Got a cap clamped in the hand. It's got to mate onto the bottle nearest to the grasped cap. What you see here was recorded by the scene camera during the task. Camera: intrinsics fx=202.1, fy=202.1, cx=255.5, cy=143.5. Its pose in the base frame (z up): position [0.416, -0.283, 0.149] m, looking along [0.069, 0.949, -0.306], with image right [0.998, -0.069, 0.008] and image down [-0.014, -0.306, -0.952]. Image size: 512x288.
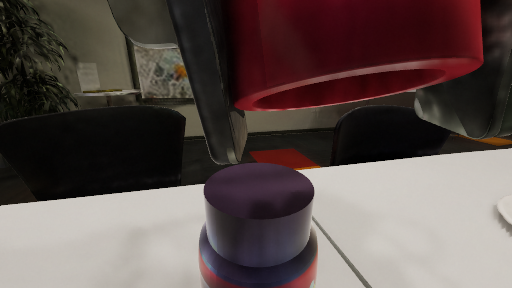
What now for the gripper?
Swing the cap's top 9 degrees right and 13 degrees to the near side, pivoting on its bottom. Move the cap 21.3 mm left and 13.6 mm to the far side. Then slide it straight on.
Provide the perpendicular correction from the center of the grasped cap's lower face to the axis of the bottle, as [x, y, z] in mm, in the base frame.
[-17.4, 18.4, 0.0]
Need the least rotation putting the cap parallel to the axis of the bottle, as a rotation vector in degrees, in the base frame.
[15, 6, 0]
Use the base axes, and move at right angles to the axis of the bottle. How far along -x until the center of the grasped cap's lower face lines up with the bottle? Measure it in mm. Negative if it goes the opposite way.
17.4
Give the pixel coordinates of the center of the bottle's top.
(259, 184)
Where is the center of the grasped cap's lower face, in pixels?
(334, 96)
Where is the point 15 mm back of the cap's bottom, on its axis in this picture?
(329, 36)
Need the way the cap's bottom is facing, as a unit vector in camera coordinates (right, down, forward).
[0.11, 0.99, 0.06]
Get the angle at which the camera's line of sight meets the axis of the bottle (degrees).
61 degrees
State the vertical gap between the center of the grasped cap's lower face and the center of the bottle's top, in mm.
34.7 mm
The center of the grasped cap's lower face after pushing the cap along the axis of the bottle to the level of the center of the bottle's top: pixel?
(320, 212)
